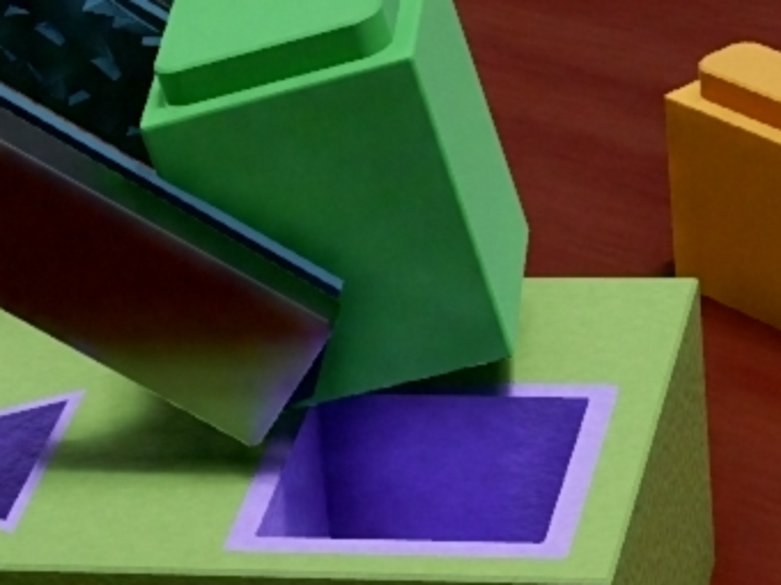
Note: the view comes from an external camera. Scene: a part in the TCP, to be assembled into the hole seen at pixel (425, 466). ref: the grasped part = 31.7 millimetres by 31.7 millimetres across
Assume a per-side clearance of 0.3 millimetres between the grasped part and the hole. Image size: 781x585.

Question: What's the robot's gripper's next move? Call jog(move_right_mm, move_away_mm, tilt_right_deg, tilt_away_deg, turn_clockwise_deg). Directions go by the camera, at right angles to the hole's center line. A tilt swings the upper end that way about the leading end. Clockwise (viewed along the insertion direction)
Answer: jog(2.2, -23.9, 12, -2, 7)
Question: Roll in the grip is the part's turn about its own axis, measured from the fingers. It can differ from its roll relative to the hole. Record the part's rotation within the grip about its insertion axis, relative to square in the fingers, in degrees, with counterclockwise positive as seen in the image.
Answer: +6.2°
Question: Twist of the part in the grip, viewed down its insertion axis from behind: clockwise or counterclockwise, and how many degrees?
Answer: Counterclockwise 6.2°
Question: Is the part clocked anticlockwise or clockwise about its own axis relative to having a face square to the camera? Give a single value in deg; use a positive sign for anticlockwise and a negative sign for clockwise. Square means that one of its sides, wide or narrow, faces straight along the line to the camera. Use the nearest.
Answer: -13.5
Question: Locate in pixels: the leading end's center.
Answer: (391, 323)
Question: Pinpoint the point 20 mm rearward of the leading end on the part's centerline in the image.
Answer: (338, 174)
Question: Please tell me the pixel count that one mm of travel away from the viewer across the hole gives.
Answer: 4.4
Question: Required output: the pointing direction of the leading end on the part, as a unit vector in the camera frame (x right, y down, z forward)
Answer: [0.33, 0.81, 0.48]
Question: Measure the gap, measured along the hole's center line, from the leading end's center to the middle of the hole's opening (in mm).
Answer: 5.8 mm
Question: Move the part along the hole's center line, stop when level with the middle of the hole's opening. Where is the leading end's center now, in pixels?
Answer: (396, 367)
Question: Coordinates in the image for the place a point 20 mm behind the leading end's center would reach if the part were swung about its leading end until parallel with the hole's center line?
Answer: (376, 168)
